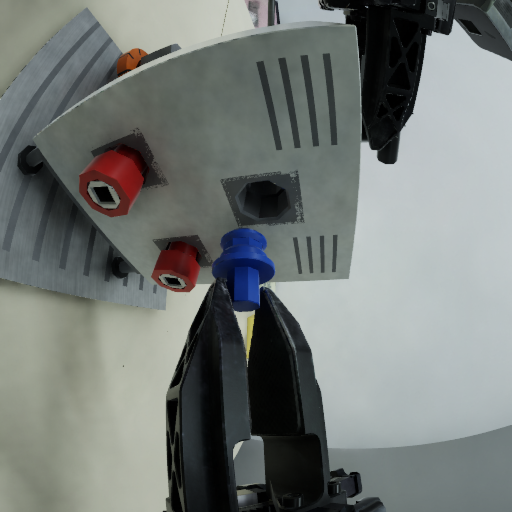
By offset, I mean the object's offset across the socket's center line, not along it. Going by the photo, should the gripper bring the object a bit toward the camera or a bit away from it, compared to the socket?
A bit toward the camera, 11.1 mm.
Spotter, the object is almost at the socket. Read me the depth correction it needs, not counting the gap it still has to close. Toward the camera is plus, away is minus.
+11.1 mm
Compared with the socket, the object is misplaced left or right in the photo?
Left
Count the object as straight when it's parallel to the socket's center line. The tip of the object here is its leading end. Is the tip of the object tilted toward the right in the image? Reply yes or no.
no
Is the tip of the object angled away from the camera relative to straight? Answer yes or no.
no
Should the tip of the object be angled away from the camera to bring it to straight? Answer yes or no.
yes
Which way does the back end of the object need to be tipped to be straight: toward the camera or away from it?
The back end needs to be tipped toward the camera.
